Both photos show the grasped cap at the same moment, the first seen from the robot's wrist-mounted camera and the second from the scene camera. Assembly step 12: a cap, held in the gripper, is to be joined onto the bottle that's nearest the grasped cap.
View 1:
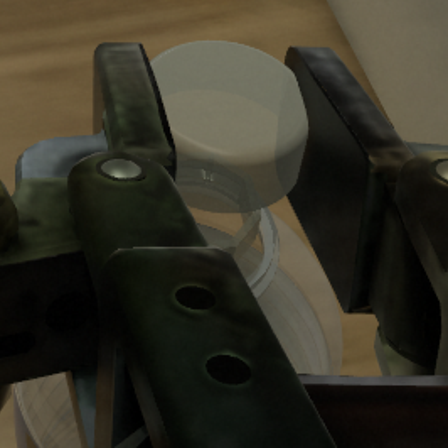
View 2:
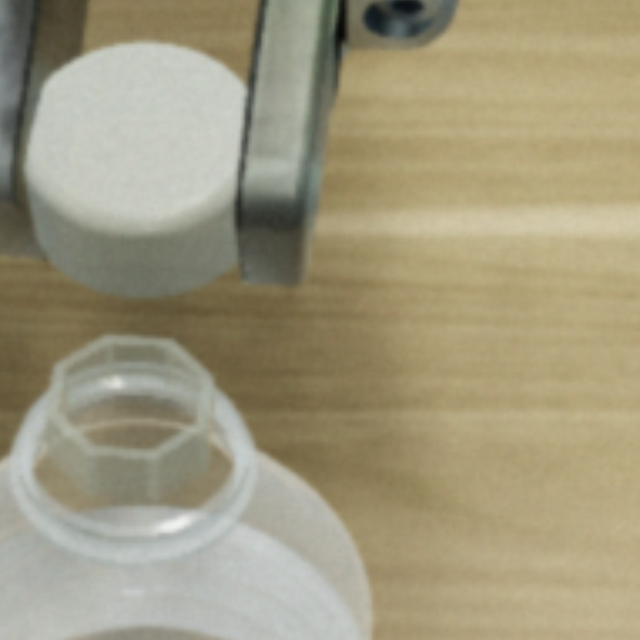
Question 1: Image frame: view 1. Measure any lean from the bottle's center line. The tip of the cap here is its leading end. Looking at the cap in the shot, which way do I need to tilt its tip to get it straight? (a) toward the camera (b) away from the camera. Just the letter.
b
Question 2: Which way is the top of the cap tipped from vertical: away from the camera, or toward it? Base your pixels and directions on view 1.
away
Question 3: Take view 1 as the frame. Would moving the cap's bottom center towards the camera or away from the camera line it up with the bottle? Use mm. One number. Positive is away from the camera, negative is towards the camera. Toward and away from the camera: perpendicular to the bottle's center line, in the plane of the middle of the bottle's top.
+6.4
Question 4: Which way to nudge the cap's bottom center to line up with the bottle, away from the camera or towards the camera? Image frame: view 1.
away
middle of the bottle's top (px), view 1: (201, 198)
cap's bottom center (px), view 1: (215, 147)
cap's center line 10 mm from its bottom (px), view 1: (223, 99)
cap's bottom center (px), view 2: (147, 201)
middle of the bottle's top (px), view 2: (130, 395)
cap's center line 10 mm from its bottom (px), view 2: (140, 137)
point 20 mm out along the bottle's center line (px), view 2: (126, 267)
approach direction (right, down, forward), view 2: [-0.04, 0.56, 0.83]
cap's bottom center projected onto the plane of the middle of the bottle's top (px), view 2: (150, 357)
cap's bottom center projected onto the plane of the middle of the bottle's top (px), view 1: (198, 231)
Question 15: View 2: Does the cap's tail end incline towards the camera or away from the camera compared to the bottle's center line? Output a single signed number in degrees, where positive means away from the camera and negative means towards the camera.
-8
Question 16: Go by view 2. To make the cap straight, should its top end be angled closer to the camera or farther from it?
It should be angled farther from the camera.
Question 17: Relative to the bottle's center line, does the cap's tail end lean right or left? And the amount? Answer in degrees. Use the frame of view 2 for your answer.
left, 4°
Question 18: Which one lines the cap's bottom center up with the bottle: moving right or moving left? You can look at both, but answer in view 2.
left
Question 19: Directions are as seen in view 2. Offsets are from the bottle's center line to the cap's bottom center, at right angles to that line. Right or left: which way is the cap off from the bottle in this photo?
It's off to the right.
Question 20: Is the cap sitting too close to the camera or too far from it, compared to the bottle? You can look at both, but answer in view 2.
Too far
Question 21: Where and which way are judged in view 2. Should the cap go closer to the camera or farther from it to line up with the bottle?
Closer
